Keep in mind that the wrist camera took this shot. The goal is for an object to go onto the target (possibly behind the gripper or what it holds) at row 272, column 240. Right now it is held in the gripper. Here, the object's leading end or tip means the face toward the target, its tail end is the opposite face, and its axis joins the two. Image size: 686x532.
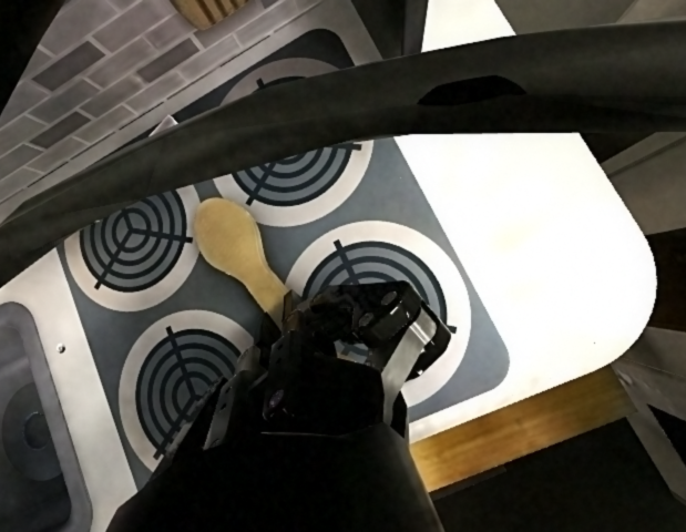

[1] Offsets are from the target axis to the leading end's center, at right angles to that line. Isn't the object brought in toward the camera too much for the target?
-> Yes
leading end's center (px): x=272, y=297
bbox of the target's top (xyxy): [38, 17, 523, 529]
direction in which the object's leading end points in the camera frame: [0.18, 0.06, 0.98]
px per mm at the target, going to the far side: 1.4
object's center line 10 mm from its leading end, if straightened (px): x=265, y=297
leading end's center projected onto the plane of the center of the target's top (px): x=273, y=297
